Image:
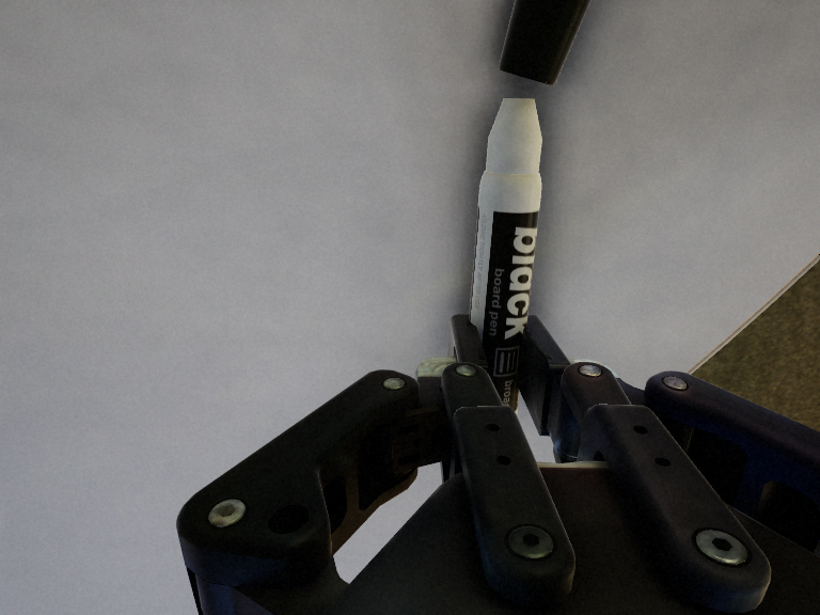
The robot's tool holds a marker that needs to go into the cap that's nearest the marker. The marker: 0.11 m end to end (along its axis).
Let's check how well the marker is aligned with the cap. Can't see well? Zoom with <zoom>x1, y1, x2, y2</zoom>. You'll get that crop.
<zoom>320, 0, 590, 270</zoom>
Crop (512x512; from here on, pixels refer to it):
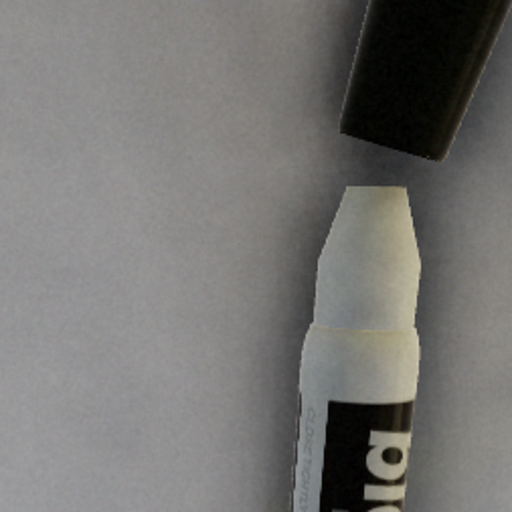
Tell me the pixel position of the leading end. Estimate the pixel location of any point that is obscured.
(376, 187)
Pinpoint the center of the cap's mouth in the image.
(390, 145)
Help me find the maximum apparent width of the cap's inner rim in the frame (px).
107
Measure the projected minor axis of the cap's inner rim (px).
3
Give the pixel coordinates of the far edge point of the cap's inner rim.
(390, 146)
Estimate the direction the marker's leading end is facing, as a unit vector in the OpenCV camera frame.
[0.03, -0.93, -0.36]
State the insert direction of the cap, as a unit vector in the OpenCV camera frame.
[0.26, -0.86, -0.43]
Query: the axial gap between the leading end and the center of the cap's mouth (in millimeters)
6
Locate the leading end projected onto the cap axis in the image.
(376, 187)
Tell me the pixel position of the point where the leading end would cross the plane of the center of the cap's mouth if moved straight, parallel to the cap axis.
(390, 145)
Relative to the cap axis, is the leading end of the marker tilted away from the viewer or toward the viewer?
Away
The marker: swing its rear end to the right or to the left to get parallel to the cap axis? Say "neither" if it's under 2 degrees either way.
Left
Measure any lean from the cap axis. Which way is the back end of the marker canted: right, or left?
It's canted right.
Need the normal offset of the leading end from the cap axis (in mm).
0
